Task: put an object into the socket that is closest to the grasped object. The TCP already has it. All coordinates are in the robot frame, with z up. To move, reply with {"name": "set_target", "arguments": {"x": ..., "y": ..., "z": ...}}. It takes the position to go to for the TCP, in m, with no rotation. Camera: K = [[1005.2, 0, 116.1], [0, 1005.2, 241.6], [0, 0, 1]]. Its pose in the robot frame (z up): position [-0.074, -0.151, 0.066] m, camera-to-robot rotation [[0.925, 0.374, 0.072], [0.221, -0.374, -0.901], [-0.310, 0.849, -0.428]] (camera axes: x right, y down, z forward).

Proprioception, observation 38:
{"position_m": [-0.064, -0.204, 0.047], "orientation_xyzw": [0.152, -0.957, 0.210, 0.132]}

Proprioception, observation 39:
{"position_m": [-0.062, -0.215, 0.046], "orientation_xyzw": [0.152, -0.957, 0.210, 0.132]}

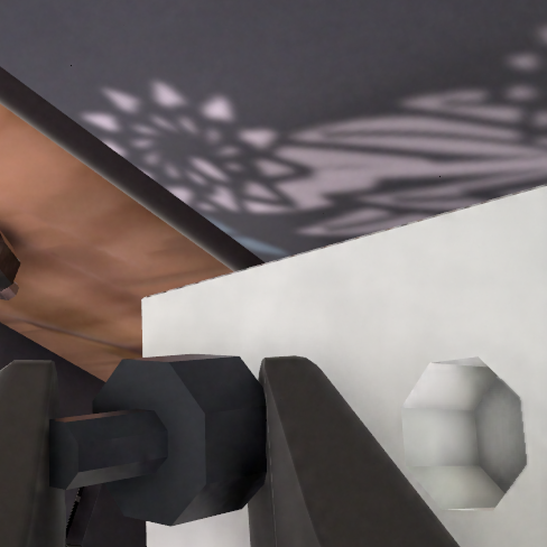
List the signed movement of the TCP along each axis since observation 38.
[0.002, -0.011, -0.001]

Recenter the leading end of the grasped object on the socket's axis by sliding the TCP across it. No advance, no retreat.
{"name": "set_target", "arguments": {"x": -0.061, "y": -0.213, "z": 0.046}}
